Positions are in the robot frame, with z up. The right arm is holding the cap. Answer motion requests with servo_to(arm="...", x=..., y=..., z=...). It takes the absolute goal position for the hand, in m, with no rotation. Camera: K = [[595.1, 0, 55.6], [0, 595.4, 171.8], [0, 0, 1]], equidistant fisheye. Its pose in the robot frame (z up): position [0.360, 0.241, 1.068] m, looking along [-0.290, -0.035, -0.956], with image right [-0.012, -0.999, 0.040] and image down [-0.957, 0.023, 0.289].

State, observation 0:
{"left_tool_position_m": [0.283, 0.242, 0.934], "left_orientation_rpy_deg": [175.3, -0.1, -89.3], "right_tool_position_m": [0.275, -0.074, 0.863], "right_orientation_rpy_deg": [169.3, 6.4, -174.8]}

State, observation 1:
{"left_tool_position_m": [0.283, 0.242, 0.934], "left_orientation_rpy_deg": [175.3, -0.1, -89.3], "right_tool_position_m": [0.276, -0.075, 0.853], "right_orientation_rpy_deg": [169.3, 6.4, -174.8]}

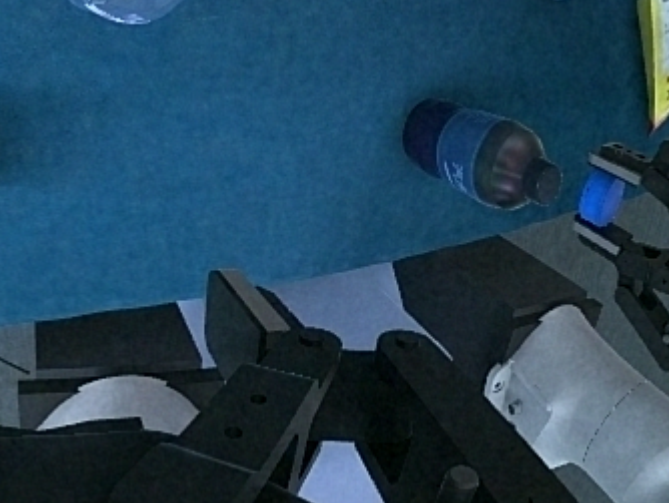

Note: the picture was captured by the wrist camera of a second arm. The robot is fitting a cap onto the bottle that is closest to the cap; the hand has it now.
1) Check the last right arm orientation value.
[169.3, 6.4, -174.8]

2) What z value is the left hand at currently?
0.934 m

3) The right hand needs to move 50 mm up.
servo_to(arm="right", x=0.276, y=-0.075, z=0.903)

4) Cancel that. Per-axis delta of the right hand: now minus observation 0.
[0.001, -0.001, -0.010]
